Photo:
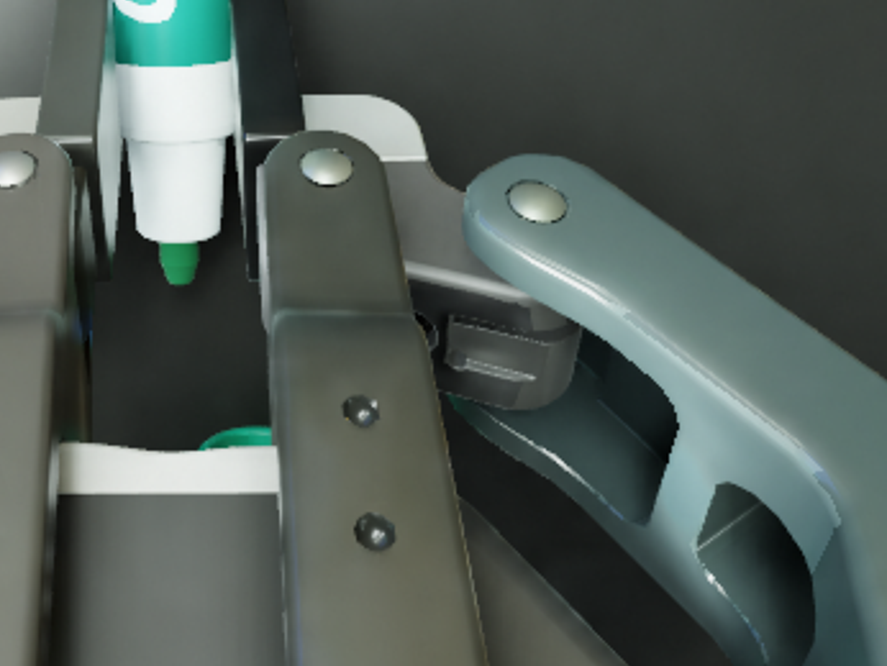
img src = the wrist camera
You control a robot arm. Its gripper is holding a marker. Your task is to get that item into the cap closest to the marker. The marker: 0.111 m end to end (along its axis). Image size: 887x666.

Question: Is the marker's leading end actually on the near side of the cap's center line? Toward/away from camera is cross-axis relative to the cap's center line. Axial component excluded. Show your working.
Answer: Leading end at [180, 282], cap at [255, 453]
Gap along the axis ≈ 24.9 mm
Pushed straight in, it lands at [189, 463]
Its miss has a component of 9.2 px to the near side
Scale that way ≈ 3.68 px/mm
Offset = 9.2 / 3.68 = 2.5 mm
Answer: Yes

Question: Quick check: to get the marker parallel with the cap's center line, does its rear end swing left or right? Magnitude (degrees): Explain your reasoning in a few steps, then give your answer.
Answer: Leading end at [180, 282]
30 mm back along its center line: [173, 60]
If it were straight, that would be at [169, 60]
The difference has a component of 3.6 px right
At about 7.53 px/mm, that's 3.6 / 7.53 = 0.5 mm
Its rear end leans asin(0.5 / 30) = 1° that way, so its leading end points left
Answer: Left, 1 degree
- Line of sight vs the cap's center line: 63 degrees
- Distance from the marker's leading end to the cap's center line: 9.4 mm
